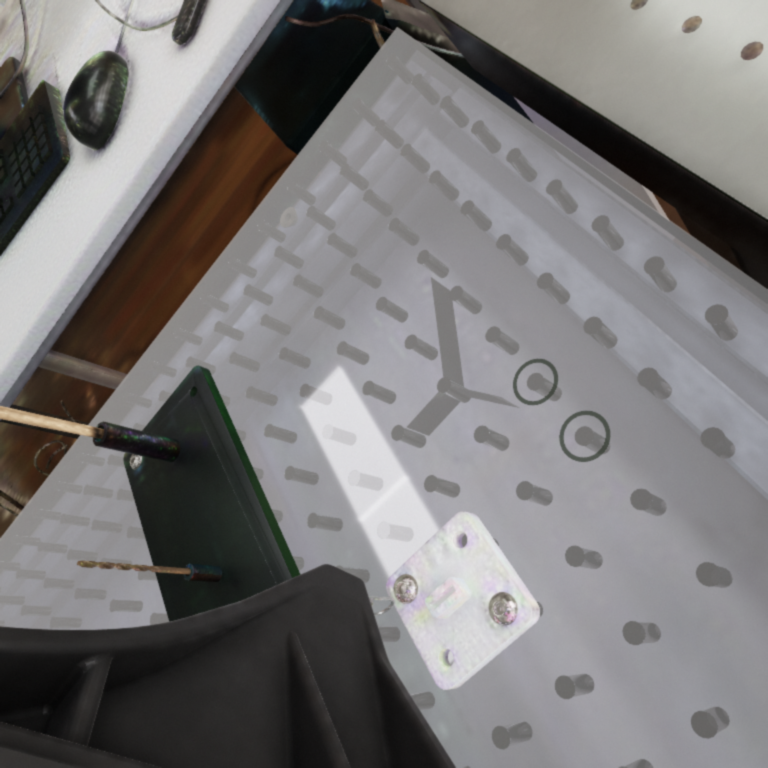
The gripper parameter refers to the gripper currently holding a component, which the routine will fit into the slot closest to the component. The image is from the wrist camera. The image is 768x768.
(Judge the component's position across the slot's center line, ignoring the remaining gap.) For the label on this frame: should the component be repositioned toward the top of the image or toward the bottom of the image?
Top
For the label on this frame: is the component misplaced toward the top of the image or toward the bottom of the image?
Bottom
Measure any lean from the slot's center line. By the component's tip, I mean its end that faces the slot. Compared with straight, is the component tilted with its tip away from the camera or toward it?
It's tilted with its tip toward the camera.
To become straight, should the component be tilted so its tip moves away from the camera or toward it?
It should be tilted so its tip moves away from the camera.
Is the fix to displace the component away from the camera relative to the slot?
Yes
